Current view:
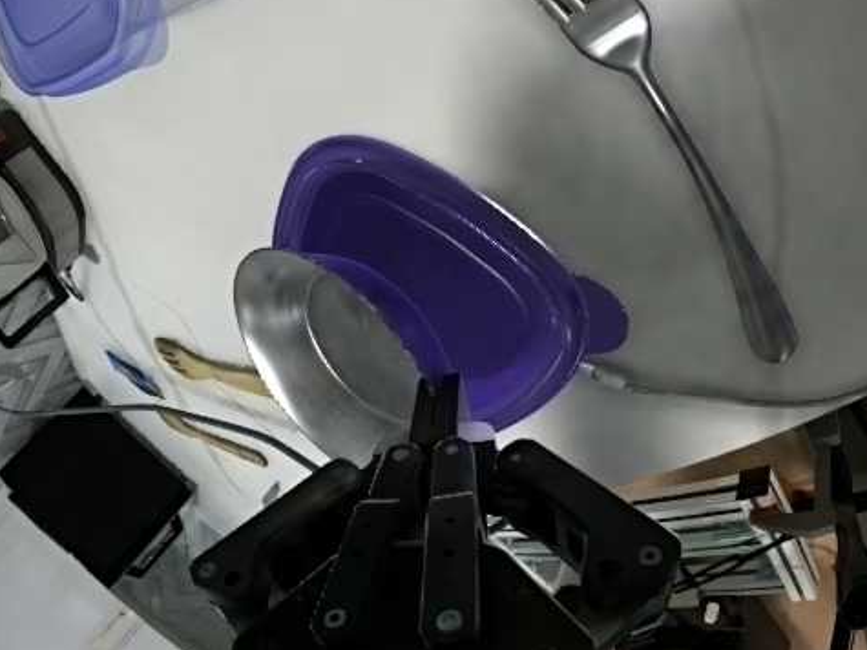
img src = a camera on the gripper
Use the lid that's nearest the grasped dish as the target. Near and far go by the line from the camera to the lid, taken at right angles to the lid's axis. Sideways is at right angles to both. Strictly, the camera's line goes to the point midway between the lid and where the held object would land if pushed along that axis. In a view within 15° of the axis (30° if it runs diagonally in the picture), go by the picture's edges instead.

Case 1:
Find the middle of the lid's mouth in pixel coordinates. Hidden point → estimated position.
(396, 321)
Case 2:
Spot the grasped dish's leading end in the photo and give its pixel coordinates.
(372, 350)
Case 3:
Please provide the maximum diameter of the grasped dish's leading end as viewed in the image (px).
207 px
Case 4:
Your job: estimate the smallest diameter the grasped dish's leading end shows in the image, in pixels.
109 px
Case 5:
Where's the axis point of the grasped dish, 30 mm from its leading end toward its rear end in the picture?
(326, 386)
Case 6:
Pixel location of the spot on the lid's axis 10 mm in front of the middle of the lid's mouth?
(386, 334)
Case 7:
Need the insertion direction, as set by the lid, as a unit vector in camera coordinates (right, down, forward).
[0.53, -0.62, 0.58]
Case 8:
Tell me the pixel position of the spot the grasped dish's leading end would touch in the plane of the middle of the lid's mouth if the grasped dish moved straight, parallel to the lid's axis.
(400, 315)
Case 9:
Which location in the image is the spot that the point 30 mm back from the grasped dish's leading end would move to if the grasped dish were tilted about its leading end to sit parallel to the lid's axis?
(335, 395)
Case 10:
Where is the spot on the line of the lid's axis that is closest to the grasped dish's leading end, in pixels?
(368, 356)
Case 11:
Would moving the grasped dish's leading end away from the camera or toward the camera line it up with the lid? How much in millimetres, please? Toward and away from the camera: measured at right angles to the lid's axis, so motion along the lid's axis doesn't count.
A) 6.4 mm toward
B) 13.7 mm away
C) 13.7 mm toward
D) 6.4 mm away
D
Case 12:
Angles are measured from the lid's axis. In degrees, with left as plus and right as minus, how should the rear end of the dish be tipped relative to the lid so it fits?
-10.7°
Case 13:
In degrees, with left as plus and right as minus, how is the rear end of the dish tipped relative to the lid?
+10.7°
